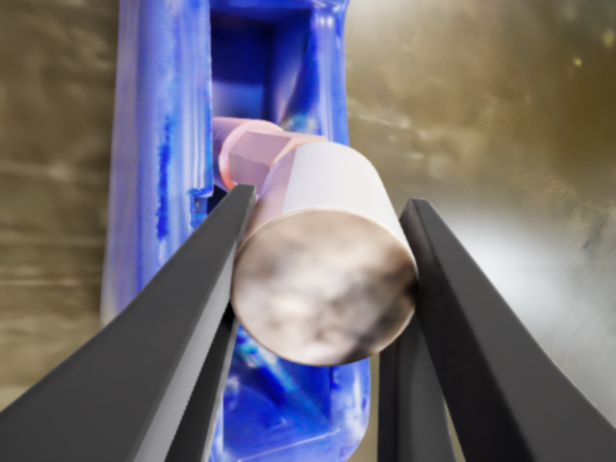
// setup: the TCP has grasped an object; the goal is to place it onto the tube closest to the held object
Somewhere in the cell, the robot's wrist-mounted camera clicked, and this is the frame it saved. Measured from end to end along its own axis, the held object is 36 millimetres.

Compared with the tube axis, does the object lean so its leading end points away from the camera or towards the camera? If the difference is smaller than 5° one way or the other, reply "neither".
away
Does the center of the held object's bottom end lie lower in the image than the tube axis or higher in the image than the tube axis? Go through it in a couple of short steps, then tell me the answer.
Leading end at (322, 201), tube at (309, 179)
Gap along the axis ≈ 8.2 mm
Pushed straight on, it lands at (305, 194)
Its miss has a component of 14.7 px down in the image
Scale that way ≈ 4.34 px/mm
Offset = 14.7 / 4.34 = 3.4 mm
Answer: lower
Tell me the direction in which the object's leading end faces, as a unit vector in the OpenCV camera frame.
[0.03, -0.42, 0.90]
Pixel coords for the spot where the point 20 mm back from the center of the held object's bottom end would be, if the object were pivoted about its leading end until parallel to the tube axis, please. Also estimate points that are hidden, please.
(378, 224)
